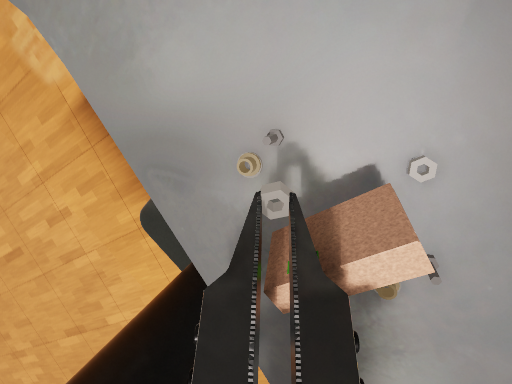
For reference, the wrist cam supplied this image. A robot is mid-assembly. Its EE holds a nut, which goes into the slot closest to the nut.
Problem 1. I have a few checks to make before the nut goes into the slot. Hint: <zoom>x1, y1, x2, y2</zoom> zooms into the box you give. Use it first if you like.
<zoom>250, 150, 390, 290</zoom>
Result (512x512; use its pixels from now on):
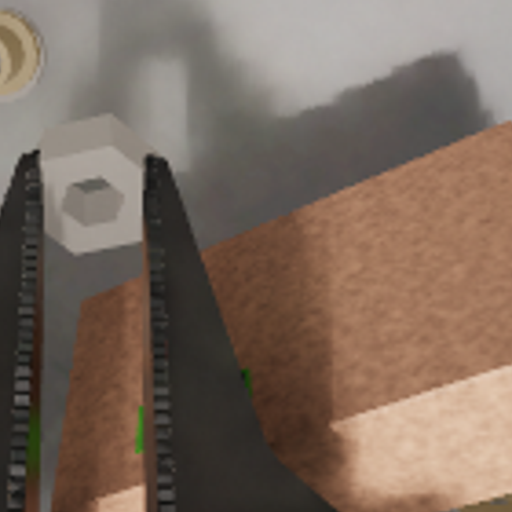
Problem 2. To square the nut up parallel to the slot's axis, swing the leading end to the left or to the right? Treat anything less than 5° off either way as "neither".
left
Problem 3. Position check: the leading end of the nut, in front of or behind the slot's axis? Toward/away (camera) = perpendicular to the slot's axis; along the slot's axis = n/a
in front
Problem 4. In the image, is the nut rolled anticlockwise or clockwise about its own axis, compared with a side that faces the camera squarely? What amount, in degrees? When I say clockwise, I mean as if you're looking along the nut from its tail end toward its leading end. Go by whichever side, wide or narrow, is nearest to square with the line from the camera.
29° clockwise
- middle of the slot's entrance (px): [192, 410]
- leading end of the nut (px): [142, 223]
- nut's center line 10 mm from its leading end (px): [65, 164]
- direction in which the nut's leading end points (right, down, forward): [0.74, 0.57, 0.36]
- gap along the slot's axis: 2.33 cm
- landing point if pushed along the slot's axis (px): [259, 384]
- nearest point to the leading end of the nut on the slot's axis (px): [73, 256]
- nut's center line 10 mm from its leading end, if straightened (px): [85, 145]
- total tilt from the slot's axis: 14°
